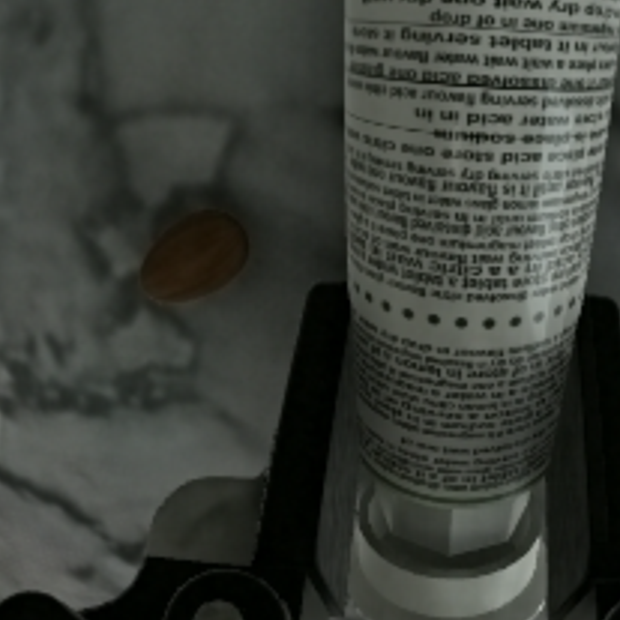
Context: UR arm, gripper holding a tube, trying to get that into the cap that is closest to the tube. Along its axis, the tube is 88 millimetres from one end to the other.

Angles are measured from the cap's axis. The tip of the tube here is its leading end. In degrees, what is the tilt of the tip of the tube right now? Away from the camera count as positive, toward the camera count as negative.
+4.2°
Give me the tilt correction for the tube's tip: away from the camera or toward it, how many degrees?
Toward the camera, 4.2°
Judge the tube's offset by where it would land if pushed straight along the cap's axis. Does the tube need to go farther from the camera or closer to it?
Closer to the camera, by 1.6 mm.
